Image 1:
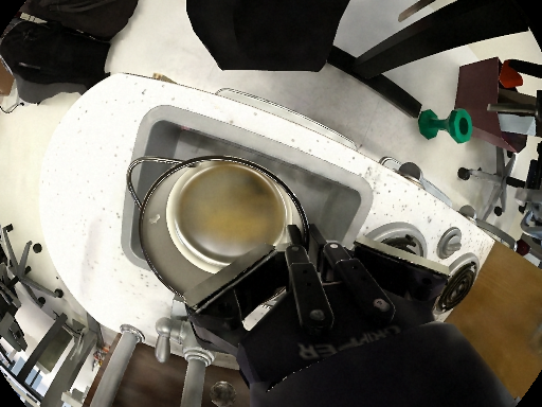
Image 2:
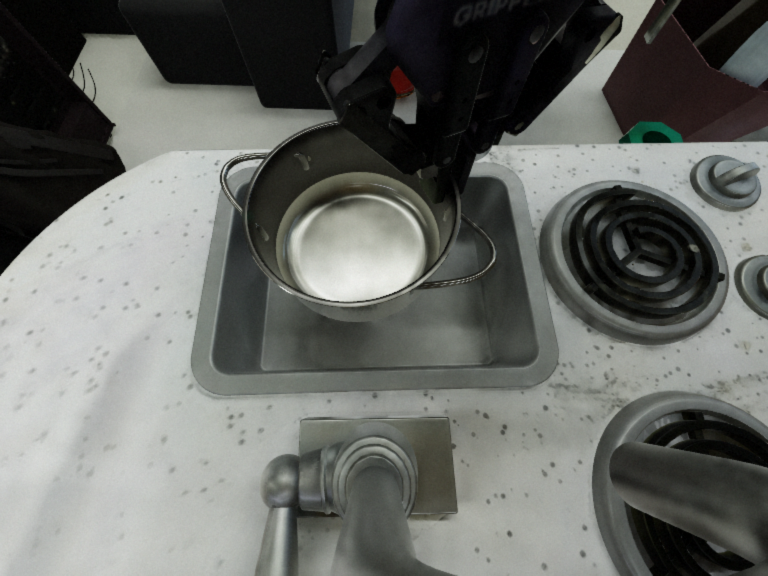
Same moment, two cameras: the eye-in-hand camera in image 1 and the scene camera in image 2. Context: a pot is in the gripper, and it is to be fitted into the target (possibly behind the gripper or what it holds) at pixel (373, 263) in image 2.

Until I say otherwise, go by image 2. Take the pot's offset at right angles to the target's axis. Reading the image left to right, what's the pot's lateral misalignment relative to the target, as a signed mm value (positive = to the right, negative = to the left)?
-9.6 mm
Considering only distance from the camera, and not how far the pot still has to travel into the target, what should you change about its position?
Move it closer to the camera
